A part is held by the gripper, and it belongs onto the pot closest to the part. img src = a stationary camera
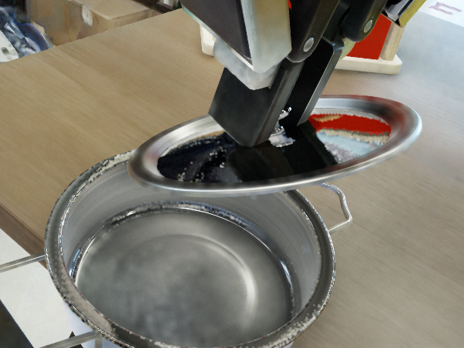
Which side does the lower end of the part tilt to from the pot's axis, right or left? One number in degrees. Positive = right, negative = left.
22

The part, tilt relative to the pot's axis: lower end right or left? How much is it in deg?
Right, 22°

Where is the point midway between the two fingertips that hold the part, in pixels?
(258, 122)

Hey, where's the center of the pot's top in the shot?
(194, 229)

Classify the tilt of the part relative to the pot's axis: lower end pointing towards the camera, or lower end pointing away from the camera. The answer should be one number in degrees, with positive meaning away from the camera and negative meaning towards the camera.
-16

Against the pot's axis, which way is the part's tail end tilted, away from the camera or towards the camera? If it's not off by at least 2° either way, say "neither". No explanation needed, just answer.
Away

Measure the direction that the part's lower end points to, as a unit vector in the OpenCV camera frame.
[0.18, 0.95, 0.25]

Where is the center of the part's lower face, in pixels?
(270, 142)

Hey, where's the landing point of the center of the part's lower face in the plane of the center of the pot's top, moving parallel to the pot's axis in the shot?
(253, 206)

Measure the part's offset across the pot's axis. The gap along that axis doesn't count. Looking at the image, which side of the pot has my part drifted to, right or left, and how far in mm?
Right, 18.9 mm

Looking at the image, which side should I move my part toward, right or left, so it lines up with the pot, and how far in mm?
Left, 18.9 mm

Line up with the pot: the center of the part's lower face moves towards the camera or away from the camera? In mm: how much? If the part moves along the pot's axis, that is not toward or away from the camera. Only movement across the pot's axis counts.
Towards, 19.2 mm
